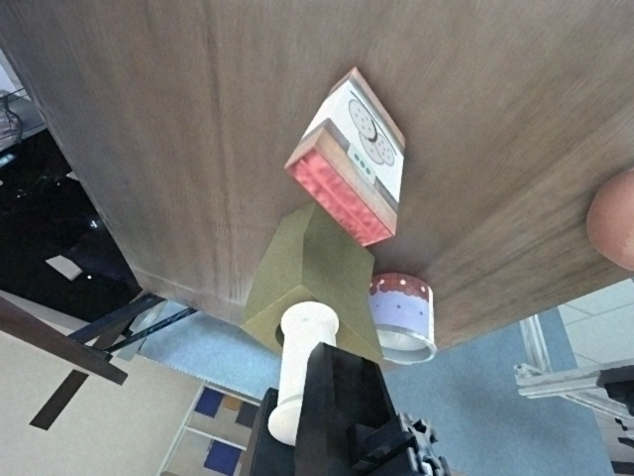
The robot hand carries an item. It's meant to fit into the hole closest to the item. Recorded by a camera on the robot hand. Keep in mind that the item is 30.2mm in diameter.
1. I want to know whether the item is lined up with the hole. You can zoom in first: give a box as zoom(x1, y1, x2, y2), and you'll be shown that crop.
zoom(280, 230, 410, 360)
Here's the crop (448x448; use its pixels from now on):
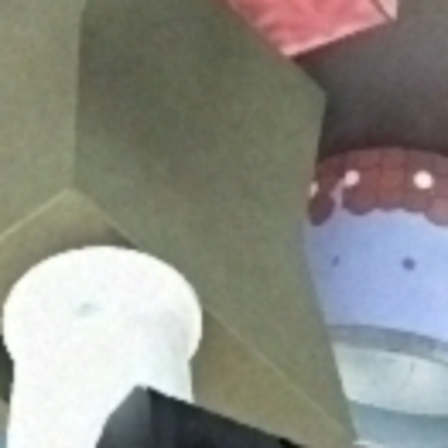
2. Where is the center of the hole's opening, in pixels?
[76, 362]
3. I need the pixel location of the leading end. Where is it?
[102, 320]
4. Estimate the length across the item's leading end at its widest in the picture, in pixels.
197 px
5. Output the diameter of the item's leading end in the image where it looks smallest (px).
140 px
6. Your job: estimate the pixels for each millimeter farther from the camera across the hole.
4.3
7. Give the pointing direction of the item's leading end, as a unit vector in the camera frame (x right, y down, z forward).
[-0.02, -0.49, 0.87]
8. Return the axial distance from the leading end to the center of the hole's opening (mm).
4.3 mm
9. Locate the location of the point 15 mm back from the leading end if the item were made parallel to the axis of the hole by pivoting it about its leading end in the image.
[102, 402]
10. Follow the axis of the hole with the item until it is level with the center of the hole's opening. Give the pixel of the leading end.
[102, 299]
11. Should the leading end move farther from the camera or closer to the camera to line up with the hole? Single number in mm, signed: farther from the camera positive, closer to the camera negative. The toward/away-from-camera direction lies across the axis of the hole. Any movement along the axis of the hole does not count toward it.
14.2
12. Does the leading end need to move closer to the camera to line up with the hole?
no
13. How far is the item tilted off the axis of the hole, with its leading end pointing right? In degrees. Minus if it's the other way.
0
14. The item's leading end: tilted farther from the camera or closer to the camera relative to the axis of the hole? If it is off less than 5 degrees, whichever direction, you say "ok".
ok
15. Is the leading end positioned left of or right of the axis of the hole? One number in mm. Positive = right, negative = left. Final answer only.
4.0
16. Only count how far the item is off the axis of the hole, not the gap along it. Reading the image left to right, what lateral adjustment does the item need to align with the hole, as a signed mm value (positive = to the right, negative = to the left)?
-4.0 mm
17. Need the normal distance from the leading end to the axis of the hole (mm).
14.7 mm
